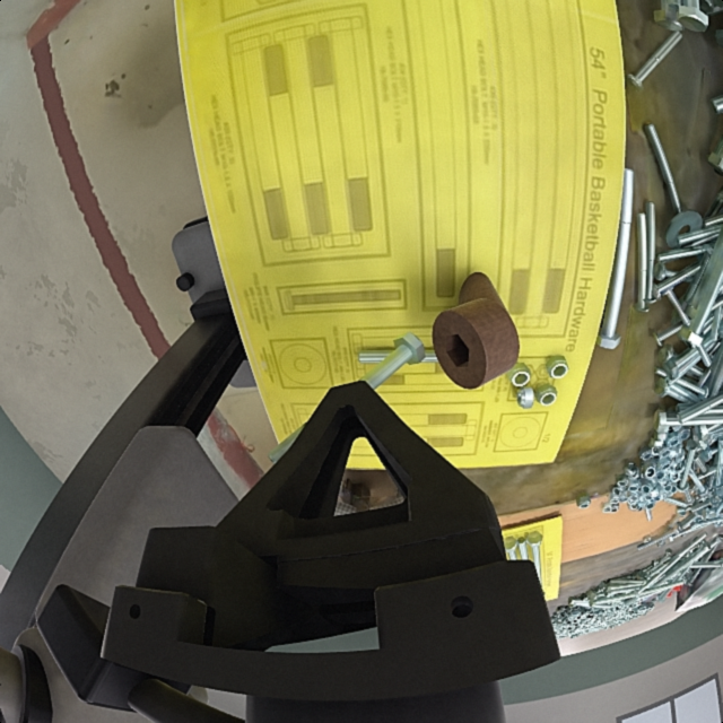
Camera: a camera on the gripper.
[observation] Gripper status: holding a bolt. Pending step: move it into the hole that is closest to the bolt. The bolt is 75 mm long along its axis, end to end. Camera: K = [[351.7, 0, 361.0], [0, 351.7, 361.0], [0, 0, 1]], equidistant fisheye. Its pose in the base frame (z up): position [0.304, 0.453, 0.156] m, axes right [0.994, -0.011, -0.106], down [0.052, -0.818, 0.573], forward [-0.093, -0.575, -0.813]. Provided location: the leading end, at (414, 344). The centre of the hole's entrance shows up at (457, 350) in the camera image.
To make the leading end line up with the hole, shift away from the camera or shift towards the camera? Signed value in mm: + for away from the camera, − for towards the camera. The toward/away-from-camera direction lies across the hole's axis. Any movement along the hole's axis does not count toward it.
-9.2
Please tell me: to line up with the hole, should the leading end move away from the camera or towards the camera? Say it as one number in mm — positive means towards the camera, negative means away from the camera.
+9.2
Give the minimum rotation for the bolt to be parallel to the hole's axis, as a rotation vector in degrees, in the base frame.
[-5, -14, -8]
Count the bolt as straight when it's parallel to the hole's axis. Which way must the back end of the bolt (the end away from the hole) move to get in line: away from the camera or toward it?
Away from the camera
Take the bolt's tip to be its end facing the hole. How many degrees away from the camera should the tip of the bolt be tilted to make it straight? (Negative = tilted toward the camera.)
-3.7°
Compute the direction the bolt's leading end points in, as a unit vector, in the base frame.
[0.64, 0.23, -0.73]
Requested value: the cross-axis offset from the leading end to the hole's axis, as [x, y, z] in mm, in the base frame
[7.5, -0.7, 10.8]
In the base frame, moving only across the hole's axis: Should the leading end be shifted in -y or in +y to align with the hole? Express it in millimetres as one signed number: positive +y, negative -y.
-0.7
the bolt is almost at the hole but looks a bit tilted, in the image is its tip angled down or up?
its tip is angled up.
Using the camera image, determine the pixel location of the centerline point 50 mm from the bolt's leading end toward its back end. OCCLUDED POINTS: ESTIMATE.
(325, 419)
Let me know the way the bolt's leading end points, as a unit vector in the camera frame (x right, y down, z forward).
[0.71, -0.57, 0.40]
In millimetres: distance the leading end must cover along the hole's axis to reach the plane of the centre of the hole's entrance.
13.1 mm
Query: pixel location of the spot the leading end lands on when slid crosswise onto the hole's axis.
(433, 361)
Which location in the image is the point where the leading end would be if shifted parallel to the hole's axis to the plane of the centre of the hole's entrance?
(437, 335)
